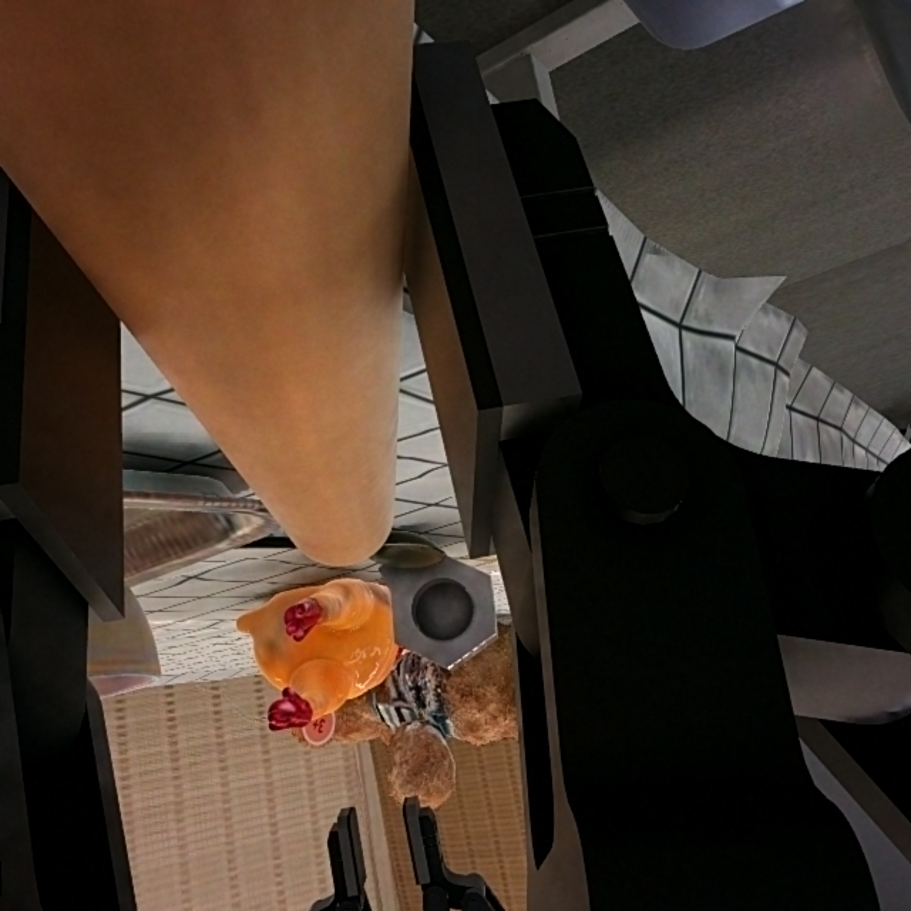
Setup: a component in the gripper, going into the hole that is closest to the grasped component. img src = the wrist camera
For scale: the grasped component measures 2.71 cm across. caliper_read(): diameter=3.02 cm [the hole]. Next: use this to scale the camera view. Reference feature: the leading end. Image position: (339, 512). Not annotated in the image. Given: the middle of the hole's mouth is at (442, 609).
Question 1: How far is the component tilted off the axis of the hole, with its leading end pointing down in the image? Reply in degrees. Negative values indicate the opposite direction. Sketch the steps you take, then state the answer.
Leading end at (339, 512)
50 mm back along its center line: (327, 475)
If it were straight, that would be at (294, 466)
The difference has a component of 8.0 px down in the image
At about 4.87 px/mm, that's 8.0 / 4.87 = 1.6 mm
Its tail end leans asin(1.6 / 50) = 2° that way, so its leading end points up in the image
=> -2

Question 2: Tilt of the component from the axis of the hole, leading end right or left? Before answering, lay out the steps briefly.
Leading end at (339, 512)
50 mm back along its center line: (327, 475)
If it were straight, that would be at (294, 466)
The difference has a component of 32.9 px right
At about 4.94 px/mm, that's 32.9 / 4.94 = 6.7 mm
Its tail end leans asin(6.7 / 50) = 8° that way, so its leading end points left
=> left

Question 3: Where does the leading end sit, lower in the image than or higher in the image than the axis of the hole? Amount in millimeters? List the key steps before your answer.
Leading end at (339, 512), hole at (442, 609)
Gap along the axis ≈ 239.6 mm
Pushed straight in, it lands at (429, 603)
Its miss has a component of 6.1 px up in the image
Scale that way ≈ 2.08 px/mm
Offset = 6.1 / 2.08 = 2.9 mm
=> higher, 2.9 mm

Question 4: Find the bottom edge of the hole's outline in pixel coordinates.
(442, 641)

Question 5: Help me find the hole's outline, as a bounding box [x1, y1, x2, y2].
[411, 577, 473, 640]

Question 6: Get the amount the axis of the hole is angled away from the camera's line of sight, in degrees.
7°

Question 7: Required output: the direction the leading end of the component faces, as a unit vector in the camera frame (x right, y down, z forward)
[-0.07, 0.21, 0.98]

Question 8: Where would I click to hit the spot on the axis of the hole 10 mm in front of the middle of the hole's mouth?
(440, 607)

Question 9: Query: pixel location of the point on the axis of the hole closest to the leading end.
(365, 523)

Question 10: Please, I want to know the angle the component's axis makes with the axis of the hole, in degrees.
8°
